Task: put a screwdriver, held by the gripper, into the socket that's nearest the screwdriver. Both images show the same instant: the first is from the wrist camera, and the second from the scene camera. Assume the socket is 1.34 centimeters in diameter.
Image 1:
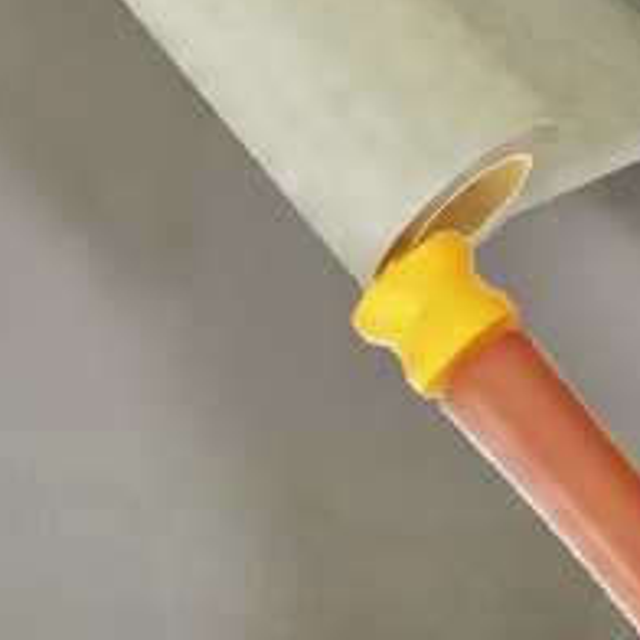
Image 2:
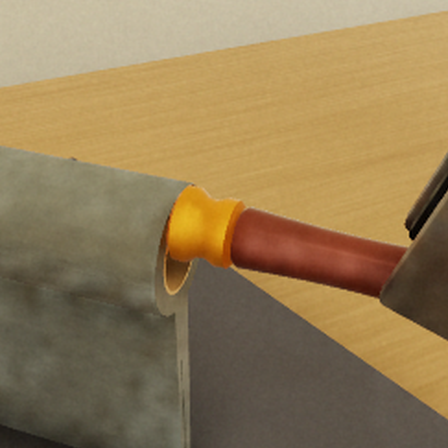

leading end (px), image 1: (401, 273)
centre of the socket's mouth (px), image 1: (468, 213)
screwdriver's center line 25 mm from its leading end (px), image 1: (609, 514)
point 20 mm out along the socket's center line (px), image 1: (627, 391)
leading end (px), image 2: (179, 221)
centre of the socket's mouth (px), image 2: (181, 250)
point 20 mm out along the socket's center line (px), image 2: (300, 277)
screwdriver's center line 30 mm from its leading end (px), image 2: (374, 268)
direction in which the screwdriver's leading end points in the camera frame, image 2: [-0.93, -0.23, 0.27]
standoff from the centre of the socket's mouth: 0.14 cm
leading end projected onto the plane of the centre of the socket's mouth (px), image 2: (171, 220)
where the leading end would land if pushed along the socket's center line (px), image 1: (390, 260)

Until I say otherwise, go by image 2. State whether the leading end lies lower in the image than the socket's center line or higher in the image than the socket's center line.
higher

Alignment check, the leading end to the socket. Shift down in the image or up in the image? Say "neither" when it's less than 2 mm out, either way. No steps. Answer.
down

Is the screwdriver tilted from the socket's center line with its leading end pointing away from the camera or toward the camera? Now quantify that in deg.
0 degrees

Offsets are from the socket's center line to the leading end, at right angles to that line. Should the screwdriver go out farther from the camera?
Yes

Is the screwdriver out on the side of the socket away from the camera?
No

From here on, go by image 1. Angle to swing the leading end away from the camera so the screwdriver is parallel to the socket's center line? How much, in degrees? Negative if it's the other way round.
+2

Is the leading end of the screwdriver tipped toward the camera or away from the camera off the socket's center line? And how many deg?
toward, 2 degrees
